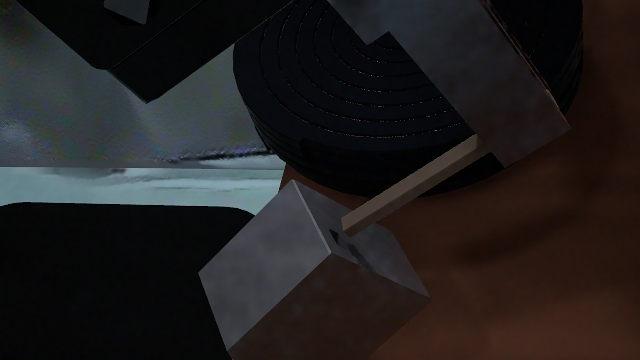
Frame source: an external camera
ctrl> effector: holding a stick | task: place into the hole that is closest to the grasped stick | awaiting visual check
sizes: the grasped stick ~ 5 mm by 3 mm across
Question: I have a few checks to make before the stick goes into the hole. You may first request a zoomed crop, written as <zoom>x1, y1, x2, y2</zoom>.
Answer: <zoom>280, 100, 460, 280</zoom>
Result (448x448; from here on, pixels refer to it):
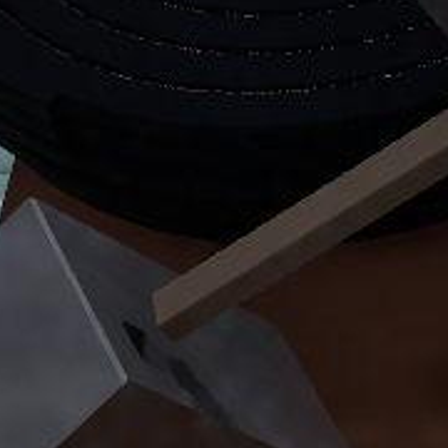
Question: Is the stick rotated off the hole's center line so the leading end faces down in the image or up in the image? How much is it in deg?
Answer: up, 11°
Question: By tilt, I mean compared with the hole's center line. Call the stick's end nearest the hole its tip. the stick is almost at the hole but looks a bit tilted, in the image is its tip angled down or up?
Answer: its tip is angled up.
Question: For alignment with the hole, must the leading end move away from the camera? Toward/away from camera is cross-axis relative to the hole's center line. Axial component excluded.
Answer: no
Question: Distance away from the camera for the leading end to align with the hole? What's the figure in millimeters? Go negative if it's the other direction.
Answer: -4
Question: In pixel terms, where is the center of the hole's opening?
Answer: (143, 346)
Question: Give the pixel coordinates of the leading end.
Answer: (163, 318)
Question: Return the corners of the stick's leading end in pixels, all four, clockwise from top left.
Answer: (151, 292), (169, 308), (176, 344), (157, 328)
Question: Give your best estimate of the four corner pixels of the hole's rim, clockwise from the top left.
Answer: (120, 319), (144, 331), (167, 373), (142, 361)
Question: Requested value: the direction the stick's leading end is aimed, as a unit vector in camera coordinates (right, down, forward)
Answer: [-0.79, 0.51, 0.34]
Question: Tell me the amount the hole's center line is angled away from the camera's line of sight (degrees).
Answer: 71°
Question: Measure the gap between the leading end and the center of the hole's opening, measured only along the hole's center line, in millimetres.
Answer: 2 mm
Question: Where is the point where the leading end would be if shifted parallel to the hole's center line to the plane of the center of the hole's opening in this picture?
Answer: (148, 333)
